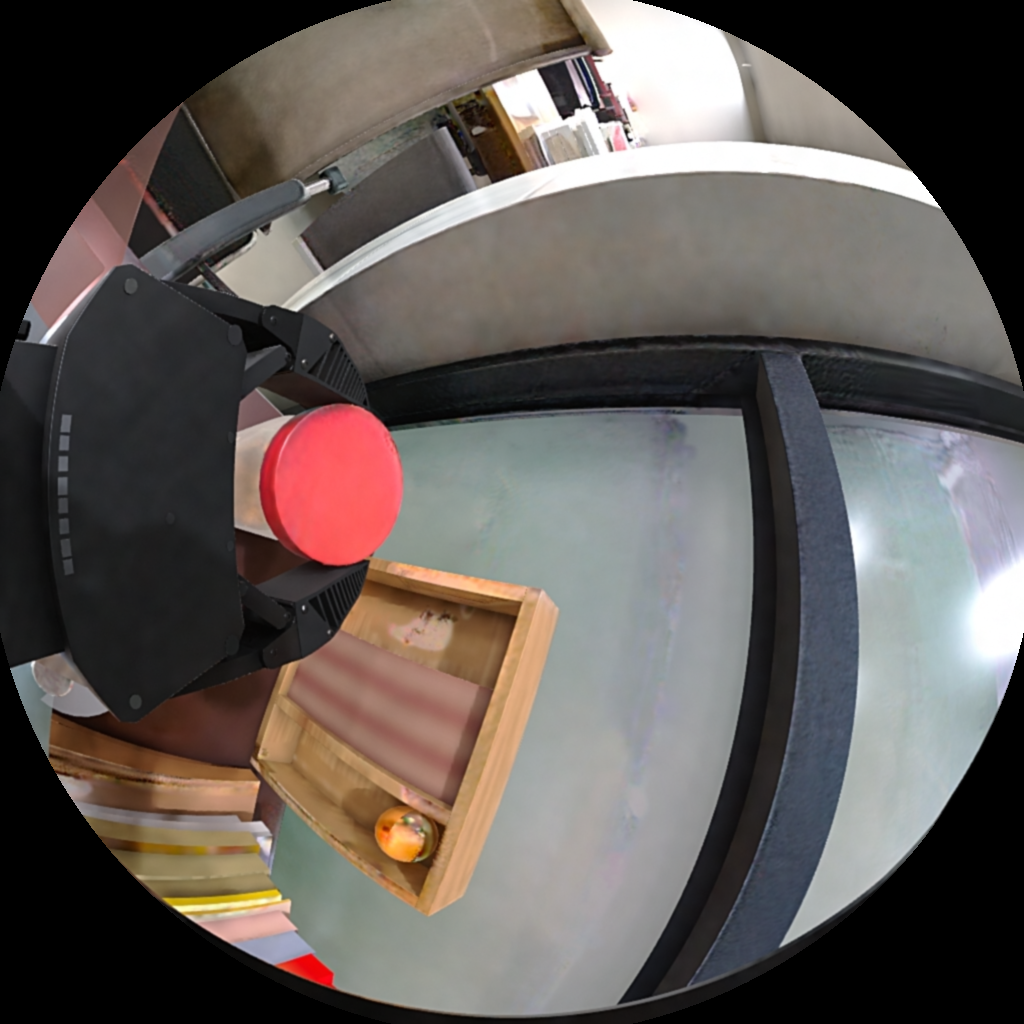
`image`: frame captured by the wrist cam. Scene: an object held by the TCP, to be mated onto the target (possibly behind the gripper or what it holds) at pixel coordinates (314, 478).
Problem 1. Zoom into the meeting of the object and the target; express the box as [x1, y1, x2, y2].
[160, 320, 440, 600]
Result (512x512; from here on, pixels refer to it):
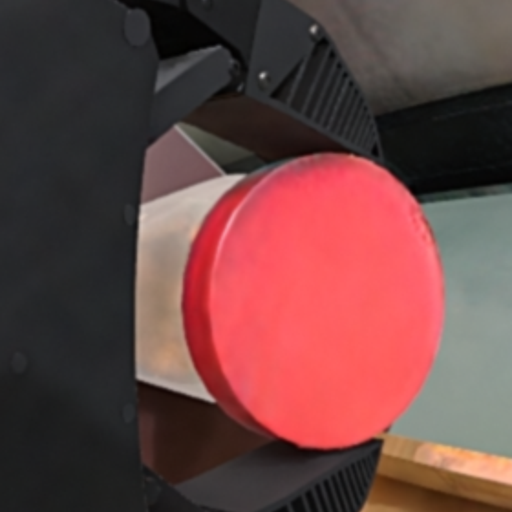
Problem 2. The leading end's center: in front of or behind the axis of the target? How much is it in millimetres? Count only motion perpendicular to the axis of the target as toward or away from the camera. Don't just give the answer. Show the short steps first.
Leading end at [307, 300], target at [281, 288]
Gap along the axis ≈ 20.3 mm
Pushed straight on, it lands at [270, 300]
Its miss has a component of 11.5 px toward the viewer
Scale that way ≈ 2.94 px/mm
Offset = 11.5 / 2.94 = 3.9 mm
Answer: In front, 3.9 mm
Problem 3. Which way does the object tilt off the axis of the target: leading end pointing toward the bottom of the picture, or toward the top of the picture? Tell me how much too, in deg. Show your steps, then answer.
Leading end at [307, 300]
10 mm back along its center line: [329, 300]
If it were straight, that would be at [329, 300]
The difference has a component of 0.1 px toward the top of the picture
At about 4.09 px/mm, that's 0.1 / 4.09 = 0.0 mm
Its tail end leans asin(0.0 / 10) = 0° that way
Answer: 0°
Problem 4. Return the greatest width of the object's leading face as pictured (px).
281 px
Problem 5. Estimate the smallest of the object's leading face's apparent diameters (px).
227 px
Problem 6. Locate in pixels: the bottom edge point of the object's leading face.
[312, 440]
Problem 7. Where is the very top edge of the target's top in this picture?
[286, 174]
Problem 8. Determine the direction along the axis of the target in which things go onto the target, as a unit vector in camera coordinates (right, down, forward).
[-0.88, -0.06, 0.47]
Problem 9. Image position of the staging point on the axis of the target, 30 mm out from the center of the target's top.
[341, 287]
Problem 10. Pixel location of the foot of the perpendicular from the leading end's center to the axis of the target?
[320, 288]
